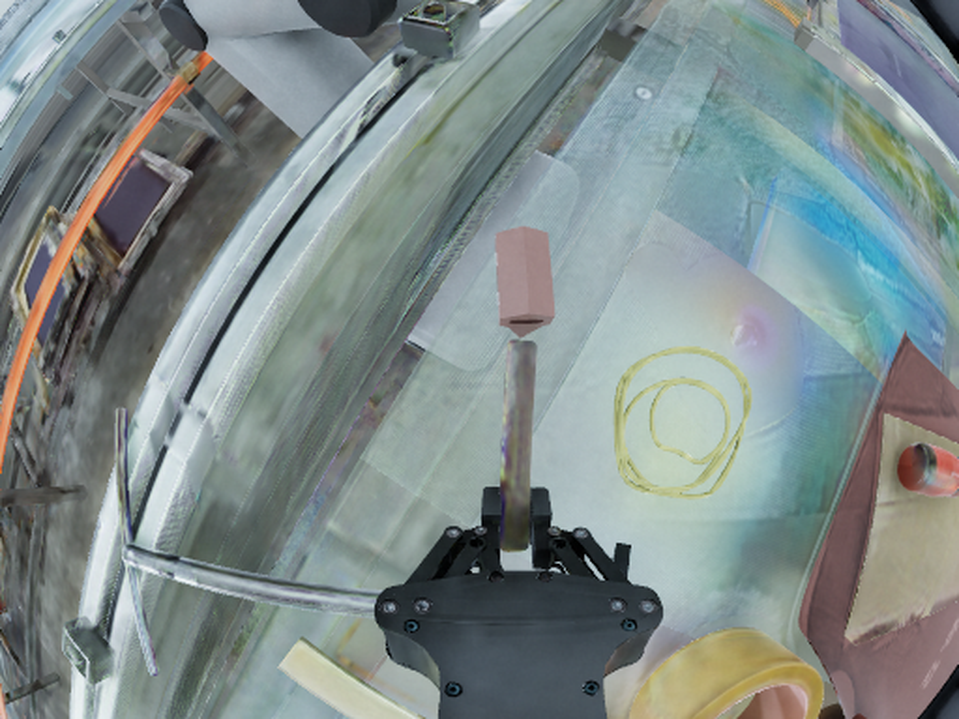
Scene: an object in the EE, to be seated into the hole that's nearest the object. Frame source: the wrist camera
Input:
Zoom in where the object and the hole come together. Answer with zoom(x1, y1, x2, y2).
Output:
zoom(410, 270, 600, 460)
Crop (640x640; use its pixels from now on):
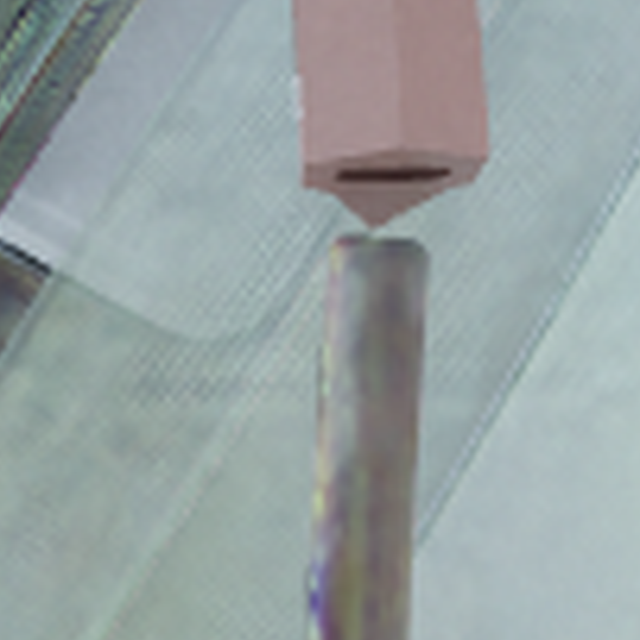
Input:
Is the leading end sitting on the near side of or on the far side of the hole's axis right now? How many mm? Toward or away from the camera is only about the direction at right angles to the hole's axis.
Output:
Hard to tell from this view: somewhere between 4.0 mm to the near side and 10.0 mm to the far side. I'd look again from closer, or from another side.
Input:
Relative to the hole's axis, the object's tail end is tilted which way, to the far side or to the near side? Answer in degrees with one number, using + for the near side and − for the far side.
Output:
-1
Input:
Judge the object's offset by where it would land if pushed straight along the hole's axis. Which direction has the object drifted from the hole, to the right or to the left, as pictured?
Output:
It has drifted to the left.
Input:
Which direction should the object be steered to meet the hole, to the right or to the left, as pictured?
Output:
It should be steered to the right.
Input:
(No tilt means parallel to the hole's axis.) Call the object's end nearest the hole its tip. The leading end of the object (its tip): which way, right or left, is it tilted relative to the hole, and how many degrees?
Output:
Right, 4°
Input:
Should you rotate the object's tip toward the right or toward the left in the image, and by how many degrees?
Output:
Toward the left, 4°
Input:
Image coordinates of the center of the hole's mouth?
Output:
x=392, y=174
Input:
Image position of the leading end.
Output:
x=378, y=238
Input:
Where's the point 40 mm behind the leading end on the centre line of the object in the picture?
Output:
x=367, y=554
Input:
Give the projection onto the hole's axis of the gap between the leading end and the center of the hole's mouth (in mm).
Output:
7.7 mm
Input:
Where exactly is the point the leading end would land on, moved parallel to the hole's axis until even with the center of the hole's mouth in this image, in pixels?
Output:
x=374, y=179
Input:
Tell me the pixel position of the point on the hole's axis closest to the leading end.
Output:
x=396, y=233
